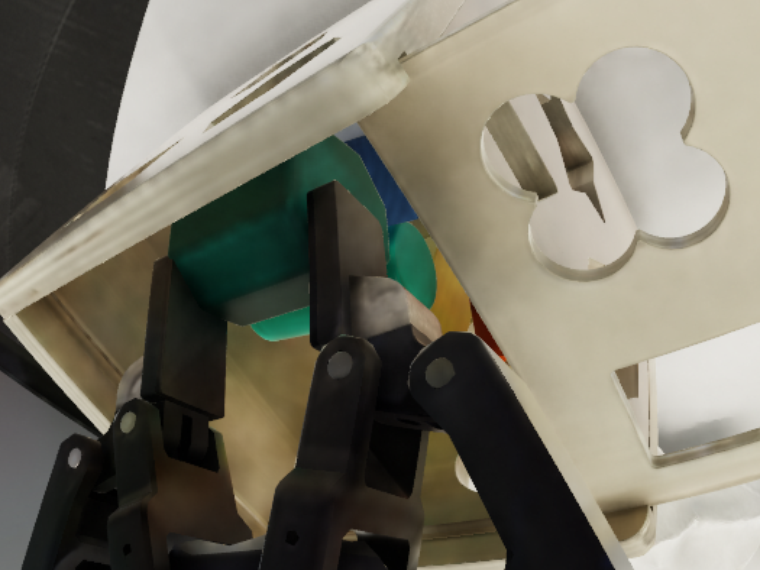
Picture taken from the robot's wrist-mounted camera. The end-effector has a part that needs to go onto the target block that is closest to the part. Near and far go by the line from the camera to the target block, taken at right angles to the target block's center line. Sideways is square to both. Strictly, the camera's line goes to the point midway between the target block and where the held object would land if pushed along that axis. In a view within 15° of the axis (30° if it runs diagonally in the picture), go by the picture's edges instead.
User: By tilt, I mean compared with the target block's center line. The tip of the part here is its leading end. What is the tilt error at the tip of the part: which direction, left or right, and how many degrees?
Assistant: Right, 10°
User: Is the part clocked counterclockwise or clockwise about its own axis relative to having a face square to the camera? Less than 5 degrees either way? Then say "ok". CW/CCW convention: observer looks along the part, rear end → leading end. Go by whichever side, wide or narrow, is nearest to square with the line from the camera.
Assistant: clockwise
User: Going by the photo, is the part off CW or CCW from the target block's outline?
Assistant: It's off 8° CCW.
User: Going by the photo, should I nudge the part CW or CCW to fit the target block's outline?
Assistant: Nudge it 8° CW.
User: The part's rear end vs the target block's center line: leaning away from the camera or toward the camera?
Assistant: toward
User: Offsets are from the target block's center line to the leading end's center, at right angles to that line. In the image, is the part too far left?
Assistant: Yes
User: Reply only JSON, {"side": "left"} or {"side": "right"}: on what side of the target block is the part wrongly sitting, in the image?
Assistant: {"side": "left"}
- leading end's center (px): (313, 207)
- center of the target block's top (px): (356, 188)
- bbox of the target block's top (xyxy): [293, 130, 420, 240]
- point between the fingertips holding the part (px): (263, 236)
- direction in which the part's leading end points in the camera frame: [0.48, -0.32, 0.82]
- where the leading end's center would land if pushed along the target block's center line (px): (334, 177)
